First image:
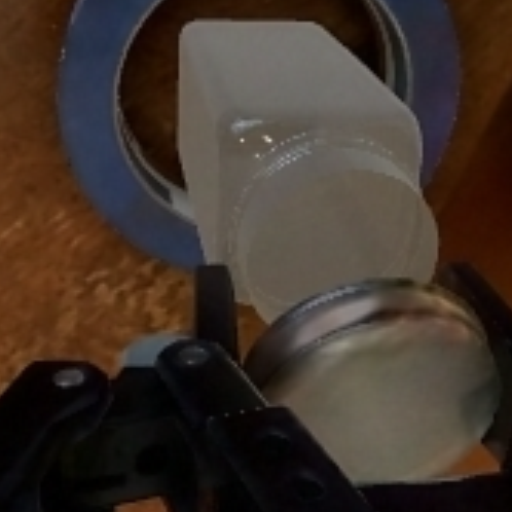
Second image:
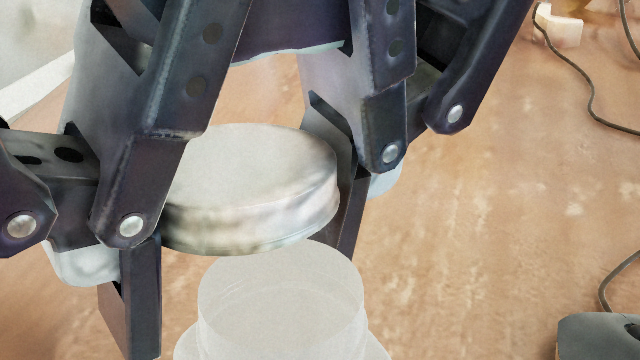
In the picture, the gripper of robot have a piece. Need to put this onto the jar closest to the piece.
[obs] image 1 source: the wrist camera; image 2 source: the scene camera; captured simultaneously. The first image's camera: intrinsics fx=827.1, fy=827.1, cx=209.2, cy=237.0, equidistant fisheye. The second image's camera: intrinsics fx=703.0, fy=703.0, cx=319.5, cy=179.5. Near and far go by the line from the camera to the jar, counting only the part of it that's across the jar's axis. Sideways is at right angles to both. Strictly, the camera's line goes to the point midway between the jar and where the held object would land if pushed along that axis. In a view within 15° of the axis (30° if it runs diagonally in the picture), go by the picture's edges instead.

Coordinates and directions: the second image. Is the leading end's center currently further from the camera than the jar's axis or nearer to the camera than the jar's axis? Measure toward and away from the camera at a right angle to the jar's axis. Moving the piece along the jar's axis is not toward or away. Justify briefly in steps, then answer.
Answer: The second image: leading end at [238, 203], jar at [281, 288]
The first image: leading end at [364, 379], jar at [345, 263]
Let g be the gap along the axis, d the offset away from the second image's camera, and s the offset to the right in the second image
s ≈ -8.3 mm
In the second image it looks 19.1 mm out along the axis: 0.75 g + 0.67 d + 0.02 s = 19.1
In the first image it looks -6.5 mm across the axis (right is positive): -0.85 d - 0.53 s = -6.5
Solving: g = 14.2 mm, d = 12.8 mm
So: further
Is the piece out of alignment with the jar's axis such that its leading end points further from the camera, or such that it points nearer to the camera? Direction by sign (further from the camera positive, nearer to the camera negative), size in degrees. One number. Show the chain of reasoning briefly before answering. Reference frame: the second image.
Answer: Leading end at [238, 203]
10 mm back along its center line: [234, 162]
If it were straight, that would be at [235, 164]
The difference has a component of 2.9 px further from the camera
At about 2.43 px/mm, that's 2.9 / 2.43 = 1.2 mm
Its back end leans asin(1.2 / 10) = 7° that way, so its leading end points nearer to the camera
So: -7
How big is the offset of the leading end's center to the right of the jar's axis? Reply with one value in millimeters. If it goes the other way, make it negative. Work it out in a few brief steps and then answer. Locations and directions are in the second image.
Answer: Leading end at [238, 203], jar at [281, 288]
Gap along the axis ≈ 14.4 mm
Pushed straight on, it lands at [242, 253]
Its miss has a component of 37.0 px to the left
Scale that way ≈ 4.44 px/mm
Offset = 37.0 / 4.44 = 8.3 mm
So: -8.3
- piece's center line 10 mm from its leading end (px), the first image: [376, 419]
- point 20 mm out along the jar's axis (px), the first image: [377, 324]
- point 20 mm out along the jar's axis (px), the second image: [278, 213]
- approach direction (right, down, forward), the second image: [0.00, 0.84, 0.55]
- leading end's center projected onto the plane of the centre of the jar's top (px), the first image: [343, 333]
